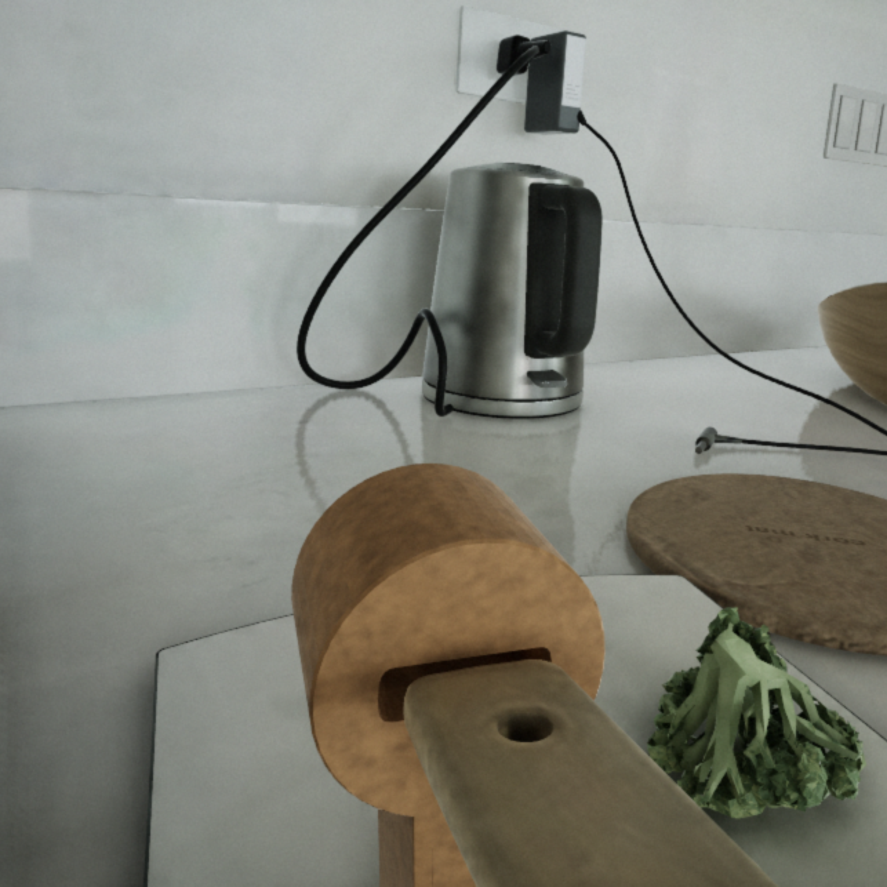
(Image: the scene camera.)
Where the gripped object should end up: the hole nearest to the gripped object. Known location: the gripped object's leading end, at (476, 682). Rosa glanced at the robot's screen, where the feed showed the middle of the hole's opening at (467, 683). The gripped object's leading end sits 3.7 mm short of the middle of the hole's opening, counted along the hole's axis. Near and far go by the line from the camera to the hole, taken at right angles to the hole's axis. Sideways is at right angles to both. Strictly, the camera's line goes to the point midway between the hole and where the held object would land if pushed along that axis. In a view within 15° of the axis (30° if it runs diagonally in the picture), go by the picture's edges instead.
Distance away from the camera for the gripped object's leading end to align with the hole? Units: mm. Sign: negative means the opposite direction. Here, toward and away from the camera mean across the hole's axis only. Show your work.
Leading end at (476, 682), hole at (467, 683)
Gap along the axis ≈ 3.7 mm
Pushed straight in, it lands at (469, 668)
Its miss has a component of 12.3 px nearer to the camera
Scale that way ≈ 5.16 px/mm
Offset = 12.3 / 5.16 = 2.4 mm
Final answer: 2.4

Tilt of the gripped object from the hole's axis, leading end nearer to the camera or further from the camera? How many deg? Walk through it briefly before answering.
If it were straight, the gripped object would be seen about 39° from end-on
It's seen about 32° from end-on
Its rear end leans 39 - 32 = 7° nearer to the camera, so its leading end points further from the camera
Final answer: further, 7 degrees

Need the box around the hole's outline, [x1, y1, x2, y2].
[376, 645, 553, 725]

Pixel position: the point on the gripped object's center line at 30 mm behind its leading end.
(555, 793)

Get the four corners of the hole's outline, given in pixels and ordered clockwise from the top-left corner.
(378, 670), (553, 645), (548, 696), (376, 725)

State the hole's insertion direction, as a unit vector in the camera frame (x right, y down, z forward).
[-0.33, -0.21, 0.92]

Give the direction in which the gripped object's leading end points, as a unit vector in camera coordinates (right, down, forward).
[-0.35, -0.06, 0.93]

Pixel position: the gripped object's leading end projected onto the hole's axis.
(474, 697)
